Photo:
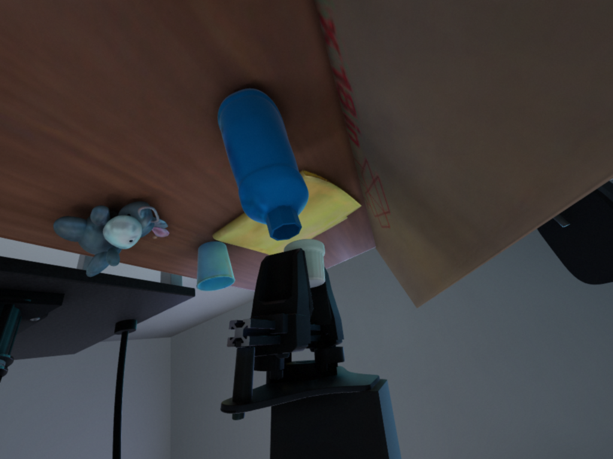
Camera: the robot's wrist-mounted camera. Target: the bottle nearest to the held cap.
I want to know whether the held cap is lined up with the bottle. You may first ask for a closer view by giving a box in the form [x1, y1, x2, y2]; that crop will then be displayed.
[240, 180, 340, 280]
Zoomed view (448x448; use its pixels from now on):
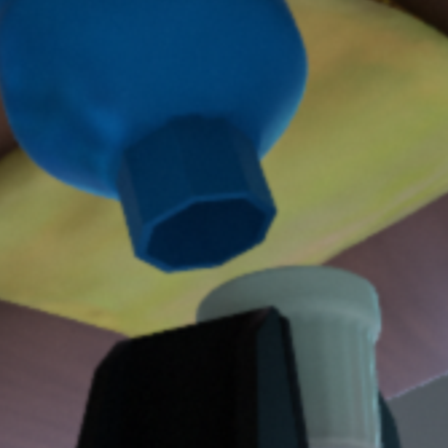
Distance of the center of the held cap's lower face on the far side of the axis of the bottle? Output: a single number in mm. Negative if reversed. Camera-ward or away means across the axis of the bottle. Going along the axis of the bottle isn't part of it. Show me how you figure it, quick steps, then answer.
Leading end at (286, 303), bottle at (206, 234)
Gap along the axis ≈ 9.9 mm
Pushed straight on, it lands at (266, 245)
Its miss has a component of 29.3 px away from the camera
Scale that way ≈ 3.39 px/mm
Offset = 29.3 / 3.39 = 8.6 mm
So: 8.6
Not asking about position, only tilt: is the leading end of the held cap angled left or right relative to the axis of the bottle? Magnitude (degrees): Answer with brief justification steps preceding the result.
Leading end at (286, 303)
10 mm back along its center line: (293, 369)
If it were straight, that would be at (307, 366)
The difference has a component of 14.3 px left
At about 7.28 px/mm, that's 14.3 / 7.28 = 2.0 mm
Its rear end leans asin(2.0 / 10) = 12° that way, so its leading end points right
So: Right, 12°
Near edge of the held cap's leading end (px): (275, 263)
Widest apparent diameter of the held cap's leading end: 181 px
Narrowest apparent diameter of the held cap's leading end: 76 px
